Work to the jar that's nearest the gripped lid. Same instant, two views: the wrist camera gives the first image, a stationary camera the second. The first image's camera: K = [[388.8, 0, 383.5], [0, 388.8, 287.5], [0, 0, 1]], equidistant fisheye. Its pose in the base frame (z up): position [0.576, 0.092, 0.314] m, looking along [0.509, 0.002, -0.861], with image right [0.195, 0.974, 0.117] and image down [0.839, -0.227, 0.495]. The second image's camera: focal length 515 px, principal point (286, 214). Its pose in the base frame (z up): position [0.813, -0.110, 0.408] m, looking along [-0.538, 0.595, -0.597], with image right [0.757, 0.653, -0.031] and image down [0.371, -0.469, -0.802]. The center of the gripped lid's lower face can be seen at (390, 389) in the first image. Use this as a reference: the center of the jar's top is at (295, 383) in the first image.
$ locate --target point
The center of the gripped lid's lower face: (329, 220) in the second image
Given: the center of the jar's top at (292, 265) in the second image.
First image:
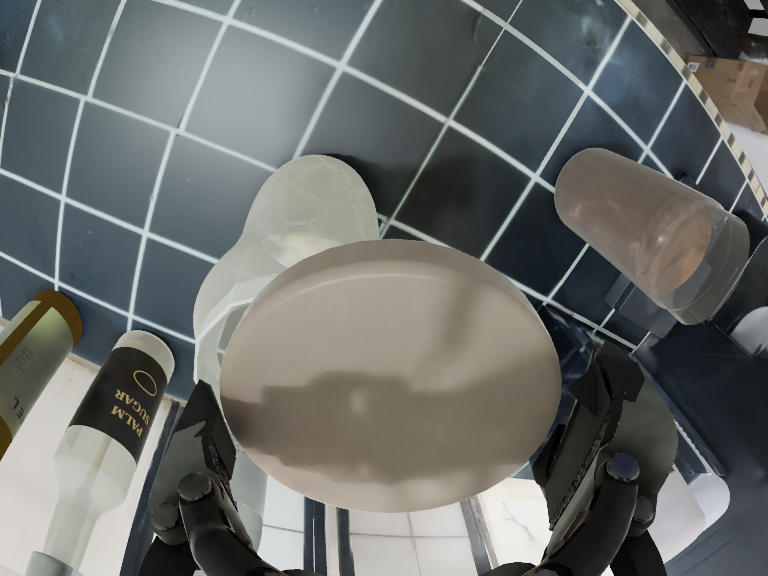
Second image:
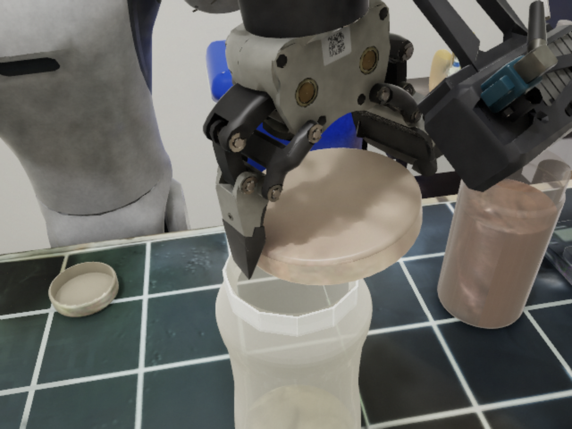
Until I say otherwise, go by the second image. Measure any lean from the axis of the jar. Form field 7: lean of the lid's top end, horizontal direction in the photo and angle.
Left, 7°
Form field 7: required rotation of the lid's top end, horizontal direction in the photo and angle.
Right, 7°
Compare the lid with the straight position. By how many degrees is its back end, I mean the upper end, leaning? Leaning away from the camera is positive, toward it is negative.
-2°
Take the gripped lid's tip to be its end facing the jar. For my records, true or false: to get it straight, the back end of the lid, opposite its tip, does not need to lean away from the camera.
False
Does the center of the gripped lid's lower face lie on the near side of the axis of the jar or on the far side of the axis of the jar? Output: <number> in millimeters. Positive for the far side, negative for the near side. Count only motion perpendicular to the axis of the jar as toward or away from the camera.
26.1
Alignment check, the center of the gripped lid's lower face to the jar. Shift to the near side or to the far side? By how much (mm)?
26.1 mm to the near side
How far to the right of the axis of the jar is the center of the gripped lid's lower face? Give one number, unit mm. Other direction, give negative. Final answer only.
21.5
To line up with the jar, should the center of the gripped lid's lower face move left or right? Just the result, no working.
Left
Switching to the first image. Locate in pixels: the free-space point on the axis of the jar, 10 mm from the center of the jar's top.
(293, 403)
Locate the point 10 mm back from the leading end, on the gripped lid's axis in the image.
(390, 410)
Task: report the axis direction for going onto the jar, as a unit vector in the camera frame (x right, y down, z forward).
[-0.12, -0.50, 0.86]
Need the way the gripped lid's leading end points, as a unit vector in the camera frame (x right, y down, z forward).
[0.01, -0.45, 0.89]
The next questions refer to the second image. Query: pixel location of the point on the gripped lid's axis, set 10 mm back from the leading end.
(327, 207)
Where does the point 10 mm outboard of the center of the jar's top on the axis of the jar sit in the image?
(291, 252)
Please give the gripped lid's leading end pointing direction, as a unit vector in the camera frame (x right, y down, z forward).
[0.16, 0.77, 0.62]
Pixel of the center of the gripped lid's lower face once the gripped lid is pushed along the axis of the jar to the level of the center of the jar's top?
(328, 236)
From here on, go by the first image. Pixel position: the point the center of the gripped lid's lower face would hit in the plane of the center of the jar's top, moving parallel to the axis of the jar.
(386, 365)
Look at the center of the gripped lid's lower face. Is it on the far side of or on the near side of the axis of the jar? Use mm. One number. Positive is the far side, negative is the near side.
-7.5
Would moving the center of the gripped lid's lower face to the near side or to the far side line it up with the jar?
Far side
